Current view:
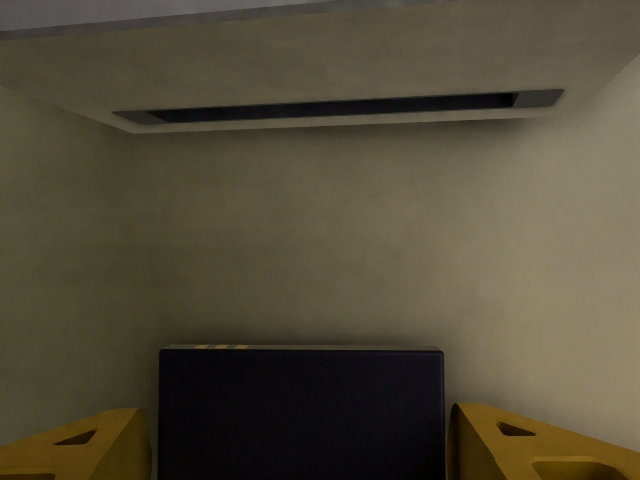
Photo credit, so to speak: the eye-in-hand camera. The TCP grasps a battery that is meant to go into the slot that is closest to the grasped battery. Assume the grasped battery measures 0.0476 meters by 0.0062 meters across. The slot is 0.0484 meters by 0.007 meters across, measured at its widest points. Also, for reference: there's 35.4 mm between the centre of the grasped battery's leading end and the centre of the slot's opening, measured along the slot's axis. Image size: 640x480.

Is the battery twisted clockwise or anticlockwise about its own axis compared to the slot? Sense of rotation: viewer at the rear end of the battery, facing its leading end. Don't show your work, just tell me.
clockwise
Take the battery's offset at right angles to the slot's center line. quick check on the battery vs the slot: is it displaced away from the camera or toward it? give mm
away from the camera, 21.0 mm
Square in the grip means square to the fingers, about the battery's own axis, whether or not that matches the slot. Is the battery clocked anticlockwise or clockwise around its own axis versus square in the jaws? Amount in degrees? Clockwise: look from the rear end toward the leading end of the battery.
5 degrees anticlockwise
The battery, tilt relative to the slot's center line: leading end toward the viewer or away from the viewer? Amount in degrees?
2 degrees away
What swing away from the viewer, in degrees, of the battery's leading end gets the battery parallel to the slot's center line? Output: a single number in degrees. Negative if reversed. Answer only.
-2
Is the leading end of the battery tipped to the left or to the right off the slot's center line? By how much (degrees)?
1 degree left
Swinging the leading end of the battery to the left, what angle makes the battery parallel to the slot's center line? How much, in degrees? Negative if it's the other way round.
-1
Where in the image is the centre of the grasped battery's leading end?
(300, 346)
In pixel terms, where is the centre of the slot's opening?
(323, 109)
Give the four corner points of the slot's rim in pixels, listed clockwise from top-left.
(143, 111), (520, 92), (512, 107), (168, 122)
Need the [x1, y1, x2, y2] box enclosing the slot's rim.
[143, 92, 520, 122]
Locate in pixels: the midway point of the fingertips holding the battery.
(299, 423)
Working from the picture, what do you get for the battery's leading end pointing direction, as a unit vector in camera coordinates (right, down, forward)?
[0.00, -1.00, 0.05]
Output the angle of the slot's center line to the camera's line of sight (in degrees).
76
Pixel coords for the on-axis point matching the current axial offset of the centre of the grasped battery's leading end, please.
(321, 377)
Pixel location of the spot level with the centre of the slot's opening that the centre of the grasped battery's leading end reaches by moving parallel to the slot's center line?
(302, 139)
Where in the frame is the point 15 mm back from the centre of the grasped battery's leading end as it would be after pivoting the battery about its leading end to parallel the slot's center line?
(300, 434)
